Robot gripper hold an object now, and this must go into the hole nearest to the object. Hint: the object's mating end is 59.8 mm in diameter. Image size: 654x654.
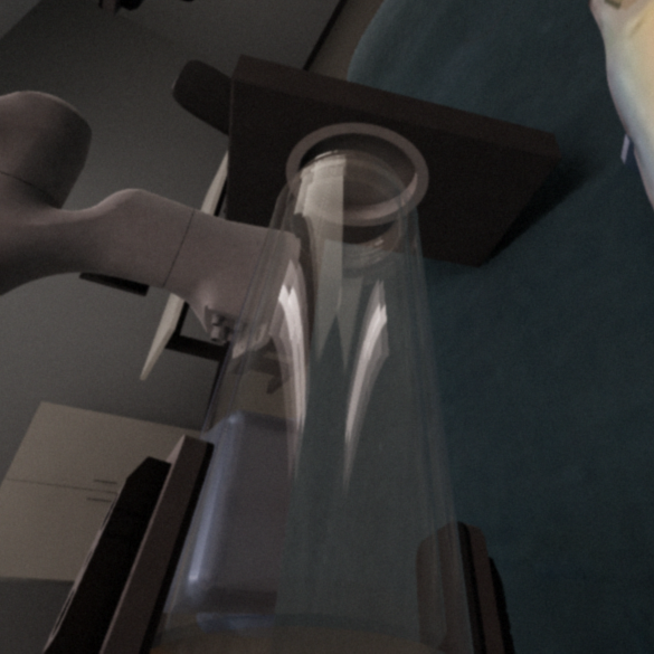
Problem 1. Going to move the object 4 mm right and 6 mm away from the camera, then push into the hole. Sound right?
No. That move goes the wrong way. Swing the object's tail end 16° away from the camera, pivoting on its leading end. Shift the object 4 mm right and 6 mm toward the camera. Then push it straight in.
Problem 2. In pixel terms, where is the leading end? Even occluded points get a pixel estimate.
(348, 201)
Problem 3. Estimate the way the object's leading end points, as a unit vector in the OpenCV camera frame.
[-0.01, -0.56, 0.83]
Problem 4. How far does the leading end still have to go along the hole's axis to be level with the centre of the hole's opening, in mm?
9 mm
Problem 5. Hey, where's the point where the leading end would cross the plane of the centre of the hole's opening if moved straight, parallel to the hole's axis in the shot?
(349, 188)
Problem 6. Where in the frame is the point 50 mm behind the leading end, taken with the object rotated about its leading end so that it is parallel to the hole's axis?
(341, 283)
